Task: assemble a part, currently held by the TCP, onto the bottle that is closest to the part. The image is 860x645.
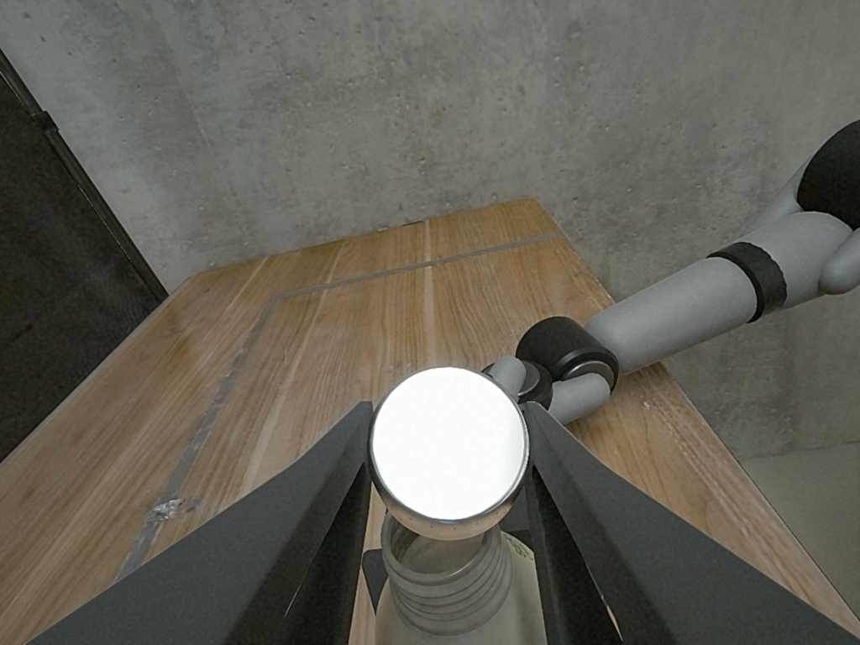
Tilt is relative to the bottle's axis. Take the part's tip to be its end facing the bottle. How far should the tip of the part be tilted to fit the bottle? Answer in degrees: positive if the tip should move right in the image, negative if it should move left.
+4°

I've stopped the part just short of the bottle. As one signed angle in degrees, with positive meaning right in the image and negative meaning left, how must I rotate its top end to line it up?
-4°

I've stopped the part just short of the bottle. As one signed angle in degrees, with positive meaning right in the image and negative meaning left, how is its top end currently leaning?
4°

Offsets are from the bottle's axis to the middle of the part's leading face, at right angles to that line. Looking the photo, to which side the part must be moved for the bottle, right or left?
Left

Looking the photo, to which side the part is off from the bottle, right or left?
Right

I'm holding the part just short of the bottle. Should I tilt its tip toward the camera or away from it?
Toward the camera.

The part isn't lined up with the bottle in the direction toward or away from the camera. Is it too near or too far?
Too near
